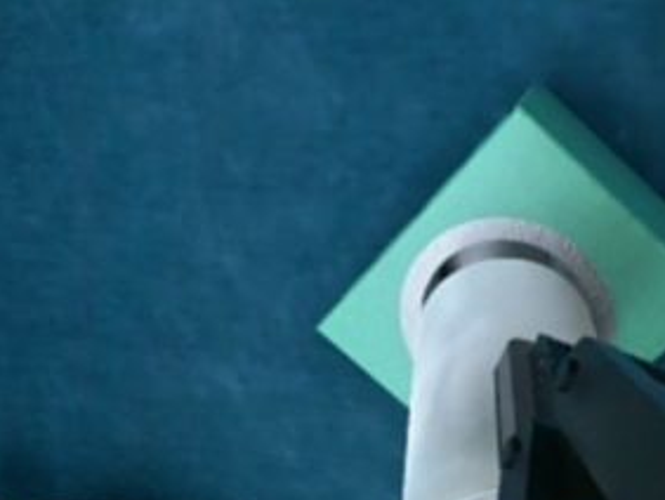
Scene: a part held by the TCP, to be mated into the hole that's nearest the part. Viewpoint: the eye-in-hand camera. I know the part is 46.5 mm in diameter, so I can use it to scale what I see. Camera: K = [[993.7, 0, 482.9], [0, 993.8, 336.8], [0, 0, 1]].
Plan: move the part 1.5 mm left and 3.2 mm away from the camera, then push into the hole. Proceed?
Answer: Not yet. Swing the part's tail end 12° left, pivoting on its leading end. Then make that move, and guide it straight in.
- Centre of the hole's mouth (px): (506, 322)
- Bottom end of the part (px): (505, 340)
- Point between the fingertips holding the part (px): (498, 484)
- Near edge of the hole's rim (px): (537, 245)
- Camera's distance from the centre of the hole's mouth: 27.6 cm
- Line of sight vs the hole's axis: 25°
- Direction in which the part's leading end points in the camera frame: [-0.02, -0.45, 0.89]
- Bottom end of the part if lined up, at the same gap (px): (495, 348)
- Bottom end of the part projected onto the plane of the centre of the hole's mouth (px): (515, 315)
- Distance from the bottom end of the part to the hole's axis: 3.5 mm
